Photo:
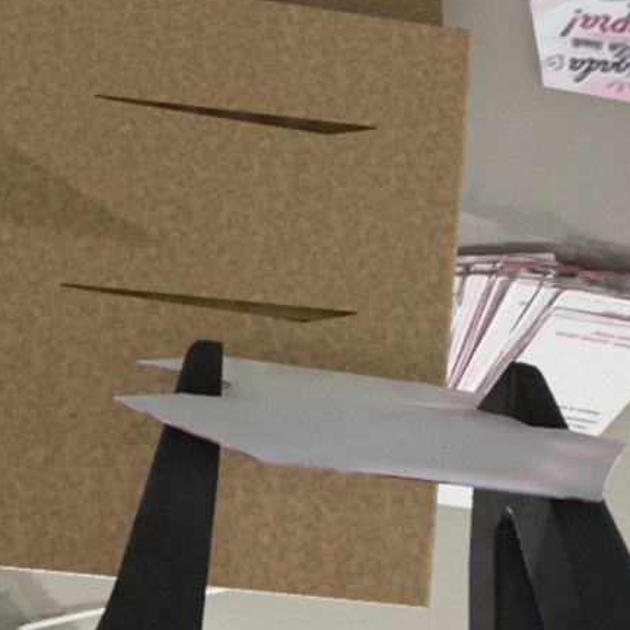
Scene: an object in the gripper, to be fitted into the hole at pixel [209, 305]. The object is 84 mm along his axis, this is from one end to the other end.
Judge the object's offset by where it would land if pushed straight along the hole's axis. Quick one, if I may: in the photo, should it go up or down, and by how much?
Up, 10.8 mm

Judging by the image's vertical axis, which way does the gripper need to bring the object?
Up

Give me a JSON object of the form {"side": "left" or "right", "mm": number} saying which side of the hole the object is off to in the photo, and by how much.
{"side": "right", "mm": 16.4}

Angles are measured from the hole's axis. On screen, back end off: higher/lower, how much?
Lower, 9°

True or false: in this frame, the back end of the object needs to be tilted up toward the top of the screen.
True

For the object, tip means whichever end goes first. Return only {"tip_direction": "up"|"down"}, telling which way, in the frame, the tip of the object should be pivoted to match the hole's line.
{"tip_direction": "down"}
